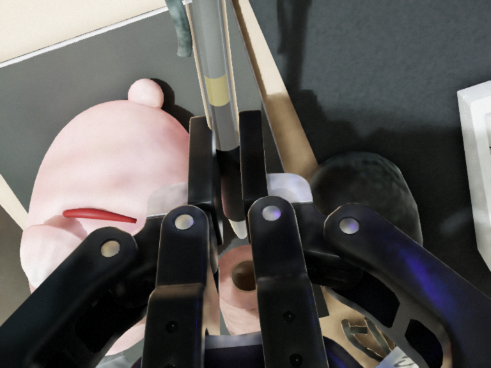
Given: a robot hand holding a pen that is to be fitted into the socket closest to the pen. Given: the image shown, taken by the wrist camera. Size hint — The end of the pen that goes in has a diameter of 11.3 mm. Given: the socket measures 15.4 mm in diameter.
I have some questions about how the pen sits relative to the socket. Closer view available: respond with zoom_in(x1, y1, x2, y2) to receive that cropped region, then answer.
zoom_in(170, 150, 310, 290)
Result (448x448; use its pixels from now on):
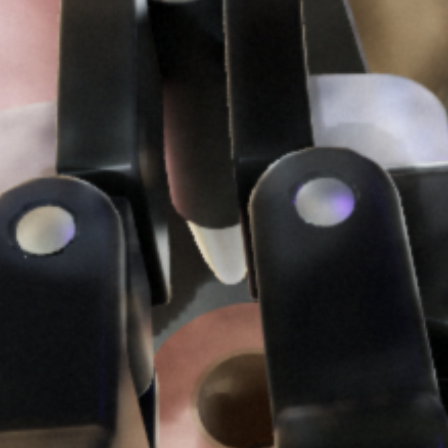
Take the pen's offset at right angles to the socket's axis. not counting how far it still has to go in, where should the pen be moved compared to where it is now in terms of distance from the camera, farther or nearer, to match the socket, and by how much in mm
nearer, 2 mm
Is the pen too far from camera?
Yes
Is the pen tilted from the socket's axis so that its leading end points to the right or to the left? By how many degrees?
left, 1°
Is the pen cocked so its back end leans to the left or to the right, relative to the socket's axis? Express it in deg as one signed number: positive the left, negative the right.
-1
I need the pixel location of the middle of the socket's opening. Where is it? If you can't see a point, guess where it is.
[251, 400]
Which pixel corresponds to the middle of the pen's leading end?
[231, 272]
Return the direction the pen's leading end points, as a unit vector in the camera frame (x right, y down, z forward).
[0.08, 0.63, 0.77]
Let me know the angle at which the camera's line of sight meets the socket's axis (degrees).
29°
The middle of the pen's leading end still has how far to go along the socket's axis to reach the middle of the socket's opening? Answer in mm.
31 mm
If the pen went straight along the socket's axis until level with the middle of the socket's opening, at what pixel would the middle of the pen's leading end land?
[253, 390]
